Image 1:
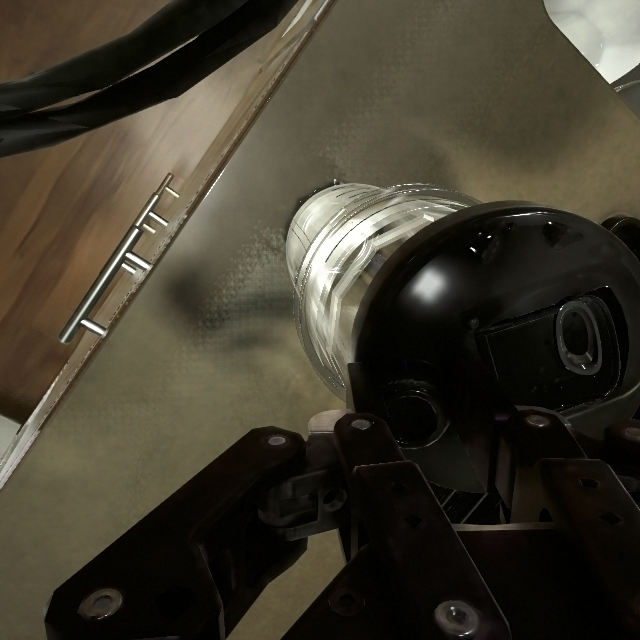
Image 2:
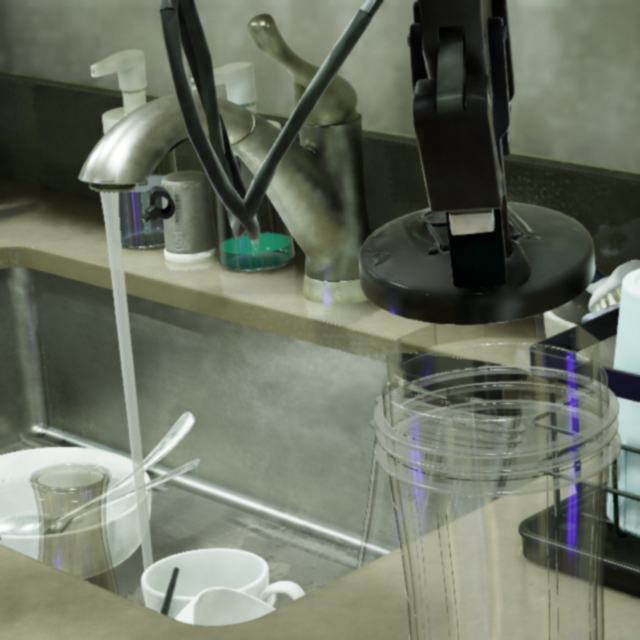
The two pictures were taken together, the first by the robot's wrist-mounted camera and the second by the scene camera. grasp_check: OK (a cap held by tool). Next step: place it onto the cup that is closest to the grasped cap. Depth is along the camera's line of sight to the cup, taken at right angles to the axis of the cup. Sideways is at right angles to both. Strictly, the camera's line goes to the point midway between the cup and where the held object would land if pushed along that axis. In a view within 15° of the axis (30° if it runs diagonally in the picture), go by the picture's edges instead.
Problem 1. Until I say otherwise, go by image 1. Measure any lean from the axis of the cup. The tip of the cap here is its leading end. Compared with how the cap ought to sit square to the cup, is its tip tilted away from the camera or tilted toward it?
Away from the camera
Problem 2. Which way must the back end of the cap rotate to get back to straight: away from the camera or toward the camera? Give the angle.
Away from the camera, 5°
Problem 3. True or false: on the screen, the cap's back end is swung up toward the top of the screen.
False
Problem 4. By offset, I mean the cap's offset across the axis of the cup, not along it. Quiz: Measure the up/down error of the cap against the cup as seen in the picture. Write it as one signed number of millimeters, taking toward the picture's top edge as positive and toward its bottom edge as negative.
+7.3 mm
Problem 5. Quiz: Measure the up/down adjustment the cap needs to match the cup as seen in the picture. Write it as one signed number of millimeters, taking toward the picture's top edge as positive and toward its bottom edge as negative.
-7.3 mm
